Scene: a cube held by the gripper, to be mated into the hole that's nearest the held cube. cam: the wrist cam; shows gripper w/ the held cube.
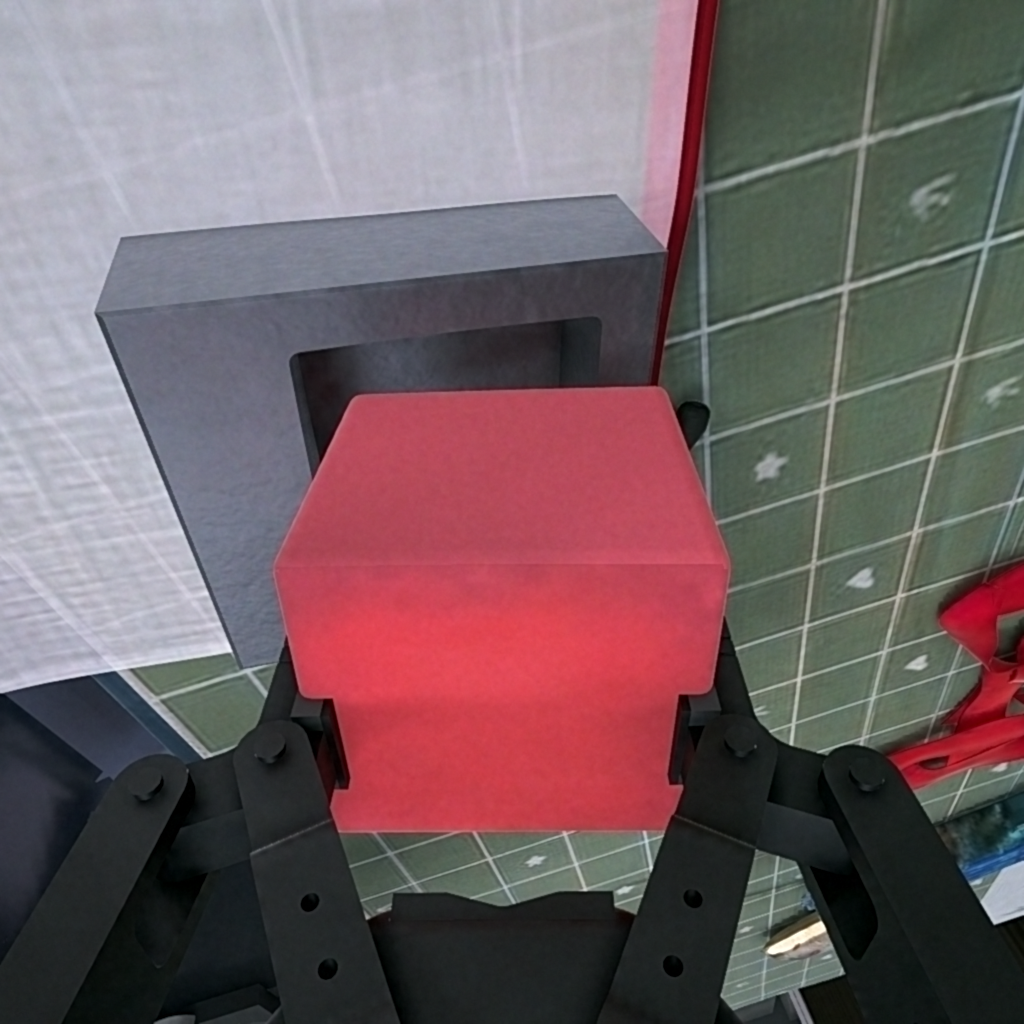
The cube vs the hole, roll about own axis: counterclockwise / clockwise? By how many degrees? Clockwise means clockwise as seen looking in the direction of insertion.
0 deg
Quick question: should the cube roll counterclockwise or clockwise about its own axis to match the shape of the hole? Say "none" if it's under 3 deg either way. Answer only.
none
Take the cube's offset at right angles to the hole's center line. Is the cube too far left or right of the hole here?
right
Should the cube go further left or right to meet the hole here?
left
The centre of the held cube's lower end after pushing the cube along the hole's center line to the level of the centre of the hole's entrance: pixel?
(487, 451)
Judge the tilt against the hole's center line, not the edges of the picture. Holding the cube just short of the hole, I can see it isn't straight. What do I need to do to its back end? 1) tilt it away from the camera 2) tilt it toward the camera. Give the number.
1
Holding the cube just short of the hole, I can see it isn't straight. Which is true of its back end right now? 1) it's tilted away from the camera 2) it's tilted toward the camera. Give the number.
2
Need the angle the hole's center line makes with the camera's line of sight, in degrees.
39
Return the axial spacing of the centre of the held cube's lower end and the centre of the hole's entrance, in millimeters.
26
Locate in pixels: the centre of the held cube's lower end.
(508, 513)
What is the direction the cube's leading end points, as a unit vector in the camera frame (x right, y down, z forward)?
[0.00, -0.56, 0.83]
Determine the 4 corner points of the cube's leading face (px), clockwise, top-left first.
(346, 388), (664, 383), (640, 616), (381, 618)
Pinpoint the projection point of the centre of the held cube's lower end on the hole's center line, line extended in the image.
(474, 519)
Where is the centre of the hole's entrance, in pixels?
(456, 456)
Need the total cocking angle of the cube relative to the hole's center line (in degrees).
15
